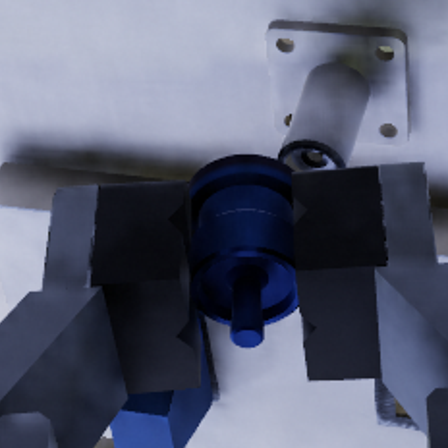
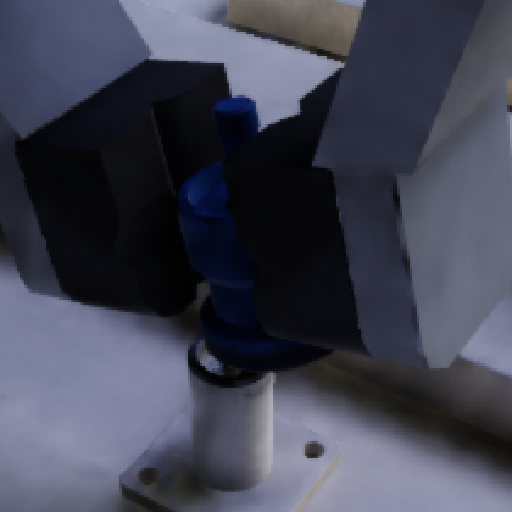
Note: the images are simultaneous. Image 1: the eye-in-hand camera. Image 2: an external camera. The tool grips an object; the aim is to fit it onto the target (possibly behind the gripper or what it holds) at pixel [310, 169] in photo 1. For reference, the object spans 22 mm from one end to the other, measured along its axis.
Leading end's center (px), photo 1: (246, 196)
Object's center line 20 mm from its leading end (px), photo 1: (247, 326)
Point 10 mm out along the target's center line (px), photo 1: (291, 228)
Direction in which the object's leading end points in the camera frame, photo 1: [0.01, -0.68, 0.73]
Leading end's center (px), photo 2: (282, 329)
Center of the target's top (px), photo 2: (230, 353)
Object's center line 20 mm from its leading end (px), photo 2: (237, 124)
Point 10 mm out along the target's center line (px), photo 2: (230, 270)
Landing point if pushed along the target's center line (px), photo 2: (281, 381)
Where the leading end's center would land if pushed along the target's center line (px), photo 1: (259, 159)
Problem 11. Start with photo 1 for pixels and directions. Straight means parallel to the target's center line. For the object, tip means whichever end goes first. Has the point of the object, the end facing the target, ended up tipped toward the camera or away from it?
Away from it
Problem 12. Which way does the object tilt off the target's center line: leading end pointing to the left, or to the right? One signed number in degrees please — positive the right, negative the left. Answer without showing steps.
-14.2
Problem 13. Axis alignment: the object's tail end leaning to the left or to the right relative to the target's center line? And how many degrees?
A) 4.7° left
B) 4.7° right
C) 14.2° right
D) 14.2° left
C
